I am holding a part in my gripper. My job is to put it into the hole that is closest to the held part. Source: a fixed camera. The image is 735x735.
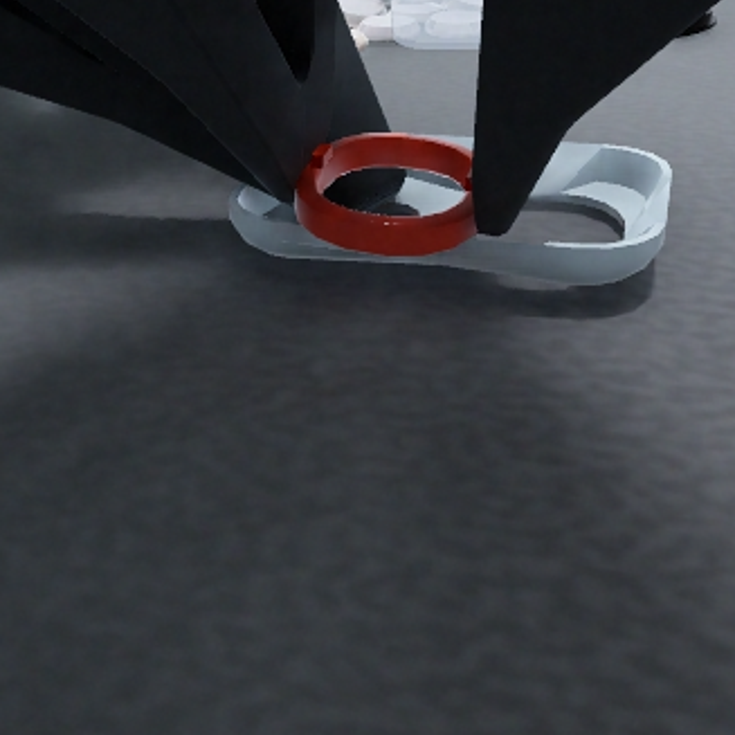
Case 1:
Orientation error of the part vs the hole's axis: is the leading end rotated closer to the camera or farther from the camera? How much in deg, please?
farther, 2°
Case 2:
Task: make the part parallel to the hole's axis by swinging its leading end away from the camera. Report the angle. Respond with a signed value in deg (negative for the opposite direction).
-2
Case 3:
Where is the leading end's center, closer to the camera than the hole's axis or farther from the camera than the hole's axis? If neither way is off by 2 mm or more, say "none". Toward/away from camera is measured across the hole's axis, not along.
closer
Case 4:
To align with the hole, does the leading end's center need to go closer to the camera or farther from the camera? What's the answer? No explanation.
farther
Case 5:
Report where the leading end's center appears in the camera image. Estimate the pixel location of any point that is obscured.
(392, 205)
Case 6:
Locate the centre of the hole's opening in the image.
(449, 184)
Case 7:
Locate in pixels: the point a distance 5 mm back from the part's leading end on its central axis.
(396, 165)
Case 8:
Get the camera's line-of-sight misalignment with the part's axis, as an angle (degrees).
67°
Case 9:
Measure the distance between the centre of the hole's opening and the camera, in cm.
15.0 cm
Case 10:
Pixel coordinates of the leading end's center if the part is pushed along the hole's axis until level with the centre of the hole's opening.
(392, 225)
